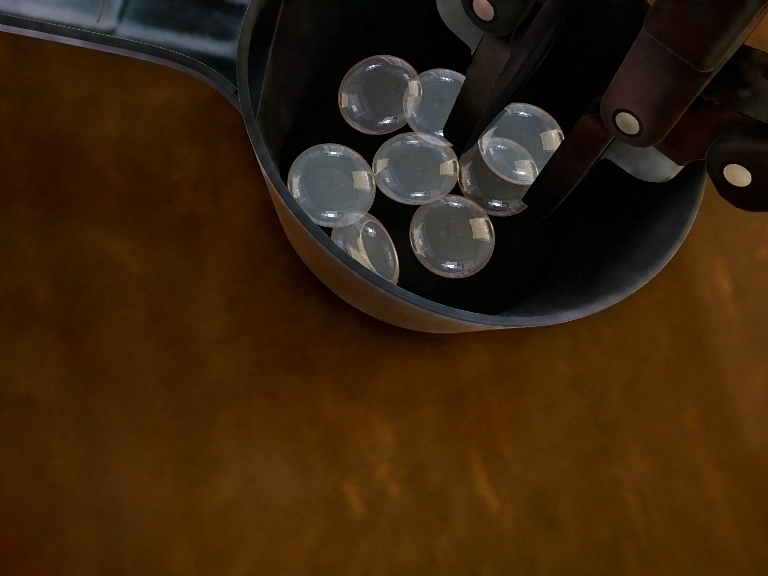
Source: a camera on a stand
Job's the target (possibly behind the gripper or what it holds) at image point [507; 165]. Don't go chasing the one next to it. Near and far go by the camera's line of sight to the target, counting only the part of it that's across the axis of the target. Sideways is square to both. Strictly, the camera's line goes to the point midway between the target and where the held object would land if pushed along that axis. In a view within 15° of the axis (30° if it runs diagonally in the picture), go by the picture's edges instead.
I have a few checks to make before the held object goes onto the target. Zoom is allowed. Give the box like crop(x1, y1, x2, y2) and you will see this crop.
crop(450, 100, 560, 210)
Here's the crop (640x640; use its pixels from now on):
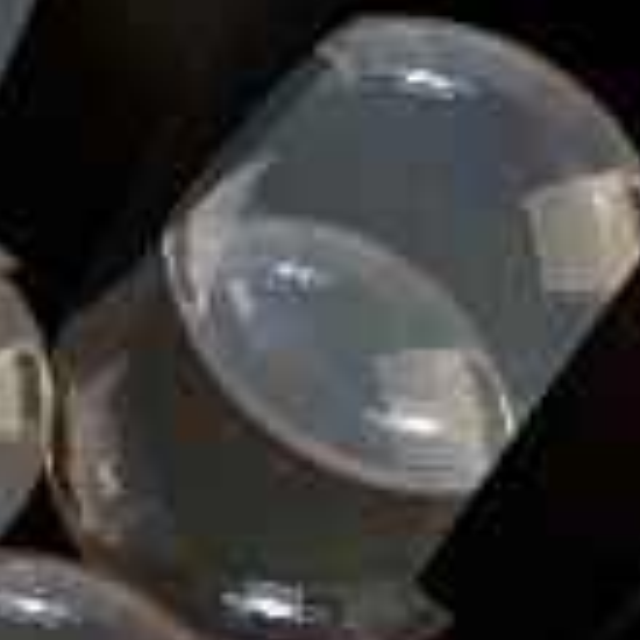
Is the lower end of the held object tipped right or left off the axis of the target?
right
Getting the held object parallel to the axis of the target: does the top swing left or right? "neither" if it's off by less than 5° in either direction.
neither
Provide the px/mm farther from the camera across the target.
22.3
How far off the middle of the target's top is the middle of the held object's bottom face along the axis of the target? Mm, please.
5.4 mm
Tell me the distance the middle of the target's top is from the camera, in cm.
20.1 cm
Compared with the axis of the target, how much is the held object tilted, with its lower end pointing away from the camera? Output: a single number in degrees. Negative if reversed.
-3.1
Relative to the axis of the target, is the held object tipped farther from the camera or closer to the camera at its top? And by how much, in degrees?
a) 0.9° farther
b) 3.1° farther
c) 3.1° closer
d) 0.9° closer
b
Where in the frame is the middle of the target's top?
[332, 379]
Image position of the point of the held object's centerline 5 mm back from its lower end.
[434, 230]
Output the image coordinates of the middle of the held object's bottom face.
[387, 303]
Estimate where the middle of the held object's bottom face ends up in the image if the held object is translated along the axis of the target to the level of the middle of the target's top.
[336, 369]
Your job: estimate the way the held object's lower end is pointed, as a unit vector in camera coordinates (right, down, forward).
[-0.21, 0.39, 0.90]
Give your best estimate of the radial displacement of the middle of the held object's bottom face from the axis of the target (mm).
0.5 mm
